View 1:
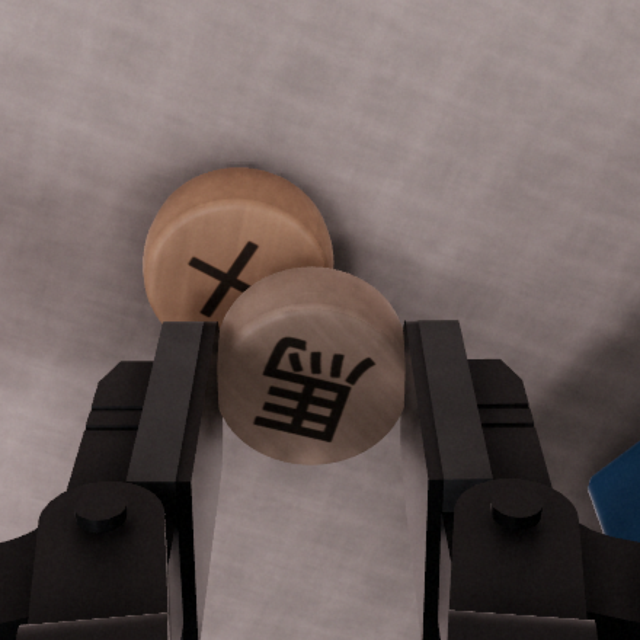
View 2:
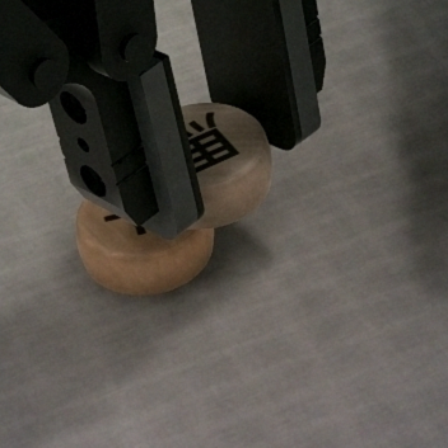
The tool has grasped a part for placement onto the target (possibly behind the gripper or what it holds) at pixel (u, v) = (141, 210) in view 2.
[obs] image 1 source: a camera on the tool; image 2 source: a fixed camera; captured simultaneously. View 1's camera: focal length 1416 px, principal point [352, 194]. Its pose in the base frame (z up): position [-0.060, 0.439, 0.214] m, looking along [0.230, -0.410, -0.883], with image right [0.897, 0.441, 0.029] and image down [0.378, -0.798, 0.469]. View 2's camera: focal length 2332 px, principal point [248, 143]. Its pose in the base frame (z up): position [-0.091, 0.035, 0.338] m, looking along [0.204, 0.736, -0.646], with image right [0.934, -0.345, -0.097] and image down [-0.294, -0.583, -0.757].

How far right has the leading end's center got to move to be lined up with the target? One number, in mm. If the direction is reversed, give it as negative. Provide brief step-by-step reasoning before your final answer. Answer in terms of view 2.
Leading end at [205, 187], target at [141, 210]
Gap along the axis ≈ 3.0 mm
Pushed straight on, it lands at [207, 199]
Its miss has a component of 67.0 px right
Scale that way ≈ 5.48 px/mm
Offset = 67.0 / 5.48 = 12.2 mm
=> -12.2

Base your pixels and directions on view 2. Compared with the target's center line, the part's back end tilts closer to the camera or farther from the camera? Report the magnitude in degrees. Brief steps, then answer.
Leading end at [205, 187]
10 mm back along its center line: [198, 145]
If it were straight, that would be at [199, 145]
The difference has a component of 0.4 px farther from the camera
At about 3.59 px/mm, that's 0.4 / 3.59 = 0.1 mm
Its back end leans asin(0.1 / 10) = 1° that way, so its leading end points closer to the camera
=> Farther, 1°
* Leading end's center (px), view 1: [311, 344]
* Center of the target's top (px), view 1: [237, 284]
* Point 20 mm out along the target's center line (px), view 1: [229, 373]
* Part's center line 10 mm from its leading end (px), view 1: [311, 388]
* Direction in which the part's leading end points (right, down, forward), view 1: [-0.03, -0.46, 0.89]
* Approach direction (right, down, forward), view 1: [-0.03, -0.47, 0.88]
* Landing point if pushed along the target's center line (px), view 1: [311, 331]
